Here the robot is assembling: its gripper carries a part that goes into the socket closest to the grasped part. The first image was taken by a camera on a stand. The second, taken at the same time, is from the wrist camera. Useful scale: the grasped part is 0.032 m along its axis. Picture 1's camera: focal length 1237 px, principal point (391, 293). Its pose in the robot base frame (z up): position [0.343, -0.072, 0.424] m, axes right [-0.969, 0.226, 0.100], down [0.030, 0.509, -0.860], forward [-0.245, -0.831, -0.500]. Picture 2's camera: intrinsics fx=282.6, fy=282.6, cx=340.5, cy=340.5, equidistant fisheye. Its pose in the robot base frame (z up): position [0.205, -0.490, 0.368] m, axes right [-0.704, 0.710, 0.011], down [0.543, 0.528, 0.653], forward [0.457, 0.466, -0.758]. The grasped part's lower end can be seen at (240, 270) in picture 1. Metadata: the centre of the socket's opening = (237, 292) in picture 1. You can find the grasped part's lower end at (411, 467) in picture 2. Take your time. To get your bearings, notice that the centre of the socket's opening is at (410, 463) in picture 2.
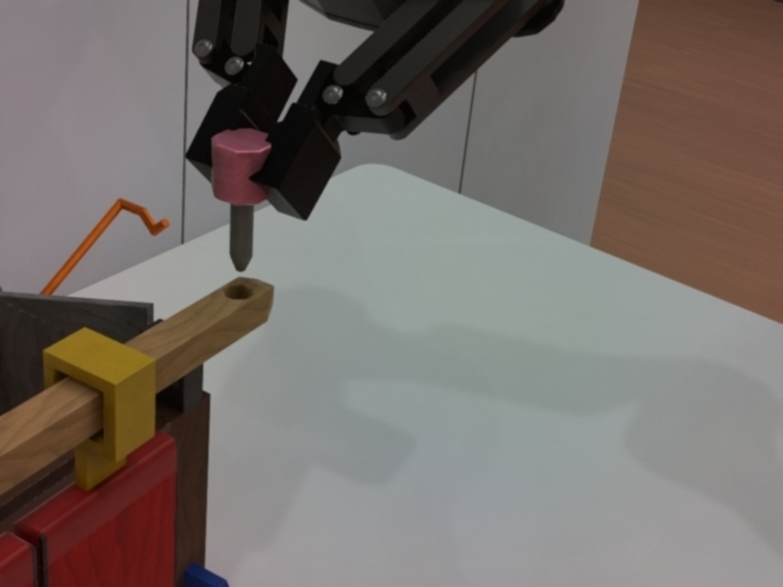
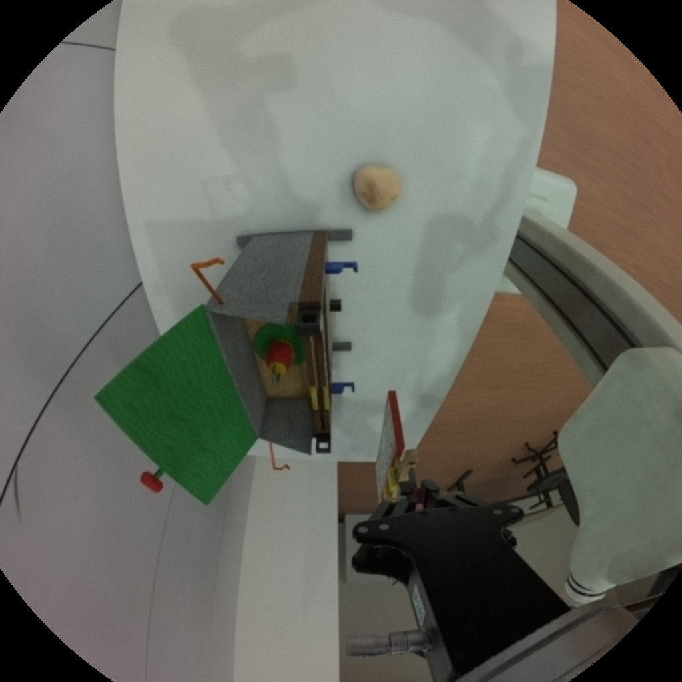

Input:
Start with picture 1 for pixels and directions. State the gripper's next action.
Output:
Move the part 2 mm closer to the camera. Then push it straight in.
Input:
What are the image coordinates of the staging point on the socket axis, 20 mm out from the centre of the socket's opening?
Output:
(241, 213)
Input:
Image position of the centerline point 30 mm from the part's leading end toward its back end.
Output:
(243, 147)
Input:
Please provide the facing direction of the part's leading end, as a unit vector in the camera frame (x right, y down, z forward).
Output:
[-0.08, 0.87, 0.48]
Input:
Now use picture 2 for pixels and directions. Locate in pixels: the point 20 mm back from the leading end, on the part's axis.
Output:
(414, 492)
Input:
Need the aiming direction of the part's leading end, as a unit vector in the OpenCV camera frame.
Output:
[0.02, -0.65, 0.76]
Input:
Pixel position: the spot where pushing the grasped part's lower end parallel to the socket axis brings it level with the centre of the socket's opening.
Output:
(410, 462)
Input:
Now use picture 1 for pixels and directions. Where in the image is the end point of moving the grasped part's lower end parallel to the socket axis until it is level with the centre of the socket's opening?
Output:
(239, 287)
